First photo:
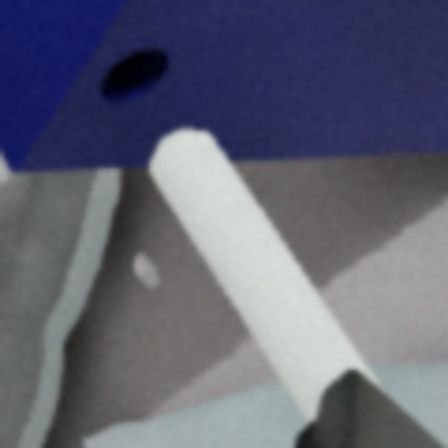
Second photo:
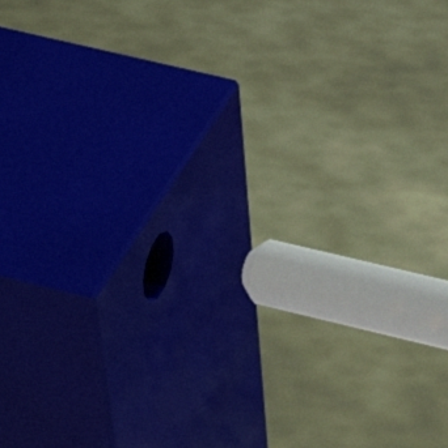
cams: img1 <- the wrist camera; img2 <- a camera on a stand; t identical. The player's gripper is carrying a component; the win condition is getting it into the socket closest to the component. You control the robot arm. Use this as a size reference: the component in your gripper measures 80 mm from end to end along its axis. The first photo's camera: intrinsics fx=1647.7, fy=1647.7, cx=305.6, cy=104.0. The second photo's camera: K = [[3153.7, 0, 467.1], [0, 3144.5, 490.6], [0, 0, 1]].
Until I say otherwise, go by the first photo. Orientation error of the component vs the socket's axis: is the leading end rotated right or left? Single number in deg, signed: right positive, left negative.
0
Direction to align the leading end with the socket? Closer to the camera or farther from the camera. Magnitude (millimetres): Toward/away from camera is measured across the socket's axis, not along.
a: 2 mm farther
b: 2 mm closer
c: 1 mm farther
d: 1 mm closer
a
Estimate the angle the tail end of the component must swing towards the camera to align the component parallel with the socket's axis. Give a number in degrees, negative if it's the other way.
0
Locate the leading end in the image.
(173, 143)
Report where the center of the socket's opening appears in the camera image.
(134, 76)
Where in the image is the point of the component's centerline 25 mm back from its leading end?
(305, 345)
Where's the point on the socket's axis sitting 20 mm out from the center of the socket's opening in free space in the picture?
(233, 223)
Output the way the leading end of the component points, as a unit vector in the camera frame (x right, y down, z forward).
[-0.51, -0.72, 0.47]
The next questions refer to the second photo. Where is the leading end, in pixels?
(249, 268)
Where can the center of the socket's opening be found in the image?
(158, 266)
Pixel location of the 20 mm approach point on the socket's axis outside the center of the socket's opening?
(331, 308)
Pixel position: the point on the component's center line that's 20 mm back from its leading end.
(425, 309)
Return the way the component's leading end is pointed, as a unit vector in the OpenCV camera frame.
[-0.94, -0.24, 0.26]
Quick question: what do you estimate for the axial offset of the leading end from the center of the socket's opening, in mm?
10 mm
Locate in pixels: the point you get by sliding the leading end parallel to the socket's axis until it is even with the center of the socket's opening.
(160, 246)
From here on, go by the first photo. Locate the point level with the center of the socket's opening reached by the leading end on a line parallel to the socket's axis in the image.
(124, 69)
